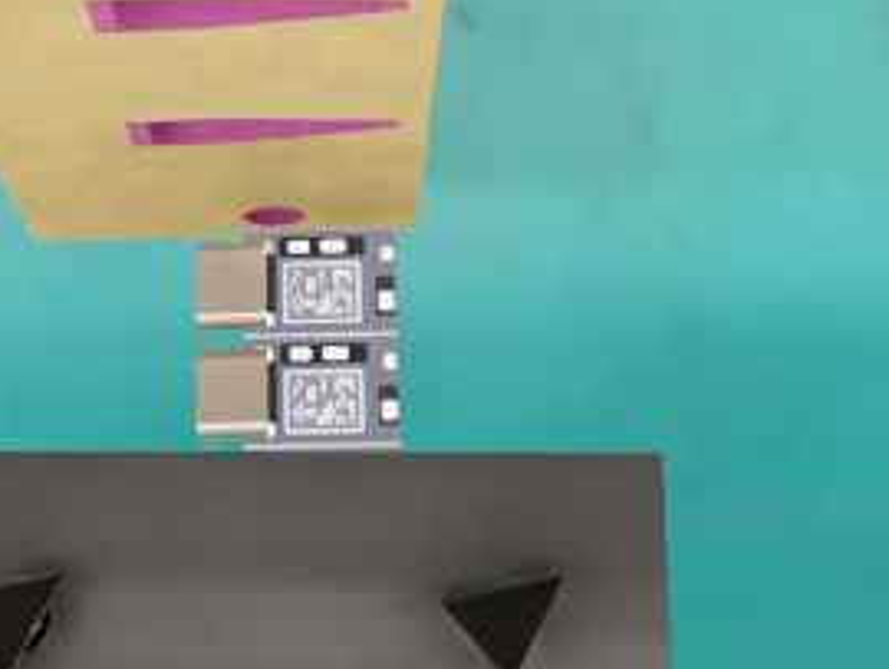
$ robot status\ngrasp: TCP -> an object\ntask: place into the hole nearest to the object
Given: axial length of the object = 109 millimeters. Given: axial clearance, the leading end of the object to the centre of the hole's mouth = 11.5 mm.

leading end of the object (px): [295, 231]
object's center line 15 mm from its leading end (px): [300, 378]
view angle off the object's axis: 73°
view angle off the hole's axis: 70°
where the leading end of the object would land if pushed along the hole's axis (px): [292, 122]
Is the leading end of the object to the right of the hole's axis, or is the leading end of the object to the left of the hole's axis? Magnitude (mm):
right, 2.9 mm
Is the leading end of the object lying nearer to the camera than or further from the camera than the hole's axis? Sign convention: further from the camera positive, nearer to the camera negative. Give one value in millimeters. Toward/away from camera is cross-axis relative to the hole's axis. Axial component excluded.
-1.8
